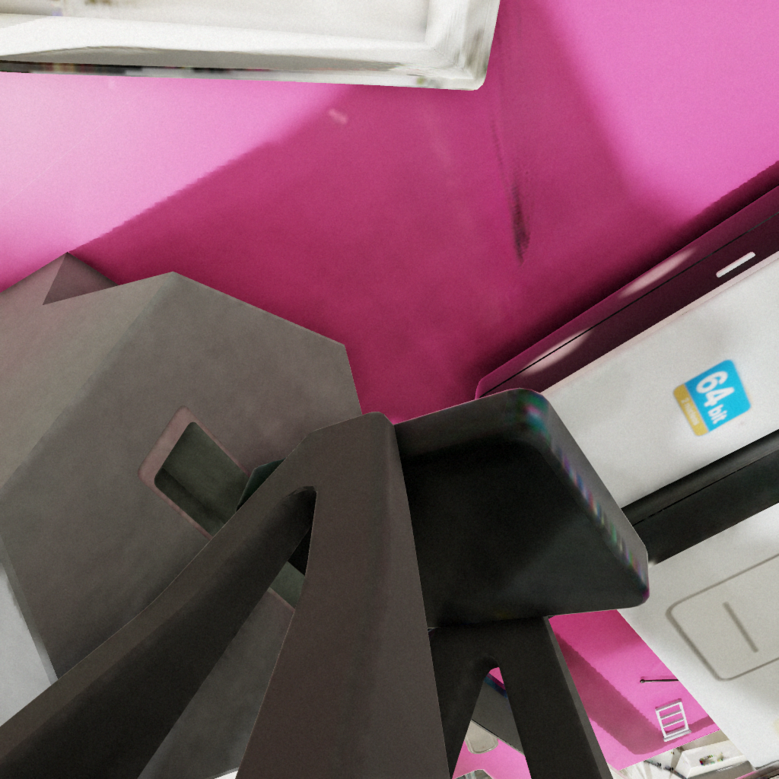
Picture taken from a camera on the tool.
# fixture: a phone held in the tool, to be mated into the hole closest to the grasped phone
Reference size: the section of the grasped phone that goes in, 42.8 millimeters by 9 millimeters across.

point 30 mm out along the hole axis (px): [390, 534]
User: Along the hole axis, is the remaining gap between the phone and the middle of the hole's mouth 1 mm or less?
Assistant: no
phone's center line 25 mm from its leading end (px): [426, 535]
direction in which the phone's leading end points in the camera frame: [-0.81, 0.27, 0.53]
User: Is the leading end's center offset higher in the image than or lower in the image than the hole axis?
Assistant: lower
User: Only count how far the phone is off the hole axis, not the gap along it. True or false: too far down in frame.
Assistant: True
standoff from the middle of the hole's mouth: 9.0 mm
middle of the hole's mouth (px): [253, 527]
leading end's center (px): [312, 557]
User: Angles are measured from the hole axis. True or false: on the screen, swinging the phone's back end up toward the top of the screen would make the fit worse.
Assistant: True
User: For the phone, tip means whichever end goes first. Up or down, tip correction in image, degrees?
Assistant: Up 11.3°
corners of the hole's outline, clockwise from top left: [191, 418], [330, 561], [306, 619], [151, 482]
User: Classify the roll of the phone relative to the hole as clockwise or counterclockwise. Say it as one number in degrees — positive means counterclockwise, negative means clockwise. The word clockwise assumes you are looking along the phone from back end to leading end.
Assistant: -1.5
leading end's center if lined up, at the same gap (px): [290, 529]
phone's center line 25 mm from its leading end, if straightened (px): [430, 567]
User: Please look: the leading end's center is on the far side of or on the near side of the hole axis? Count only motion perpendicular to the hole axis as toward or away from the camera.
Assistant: far side
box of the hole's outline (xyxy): [151, 418, 330, 619]
